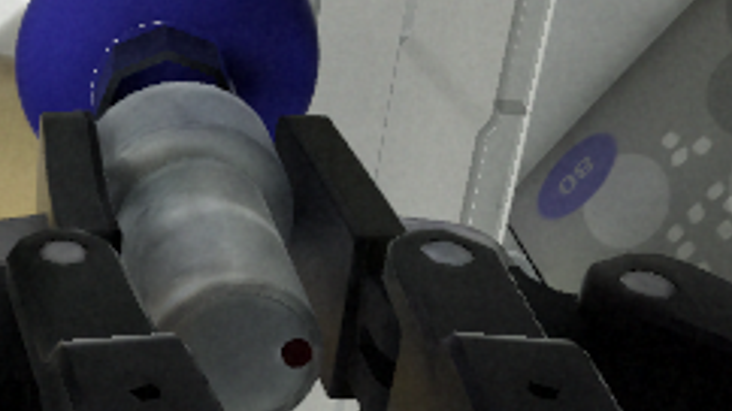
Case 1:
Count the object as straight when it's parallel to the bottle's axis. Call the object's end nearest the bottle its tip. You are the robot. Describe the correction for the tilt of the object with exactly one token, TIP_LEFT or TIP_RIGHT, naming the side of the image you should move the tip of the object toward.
TIP_RIGHT

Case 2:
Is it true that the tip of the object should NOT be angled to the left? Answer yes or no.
yes

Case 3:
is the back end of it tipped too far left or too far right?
right
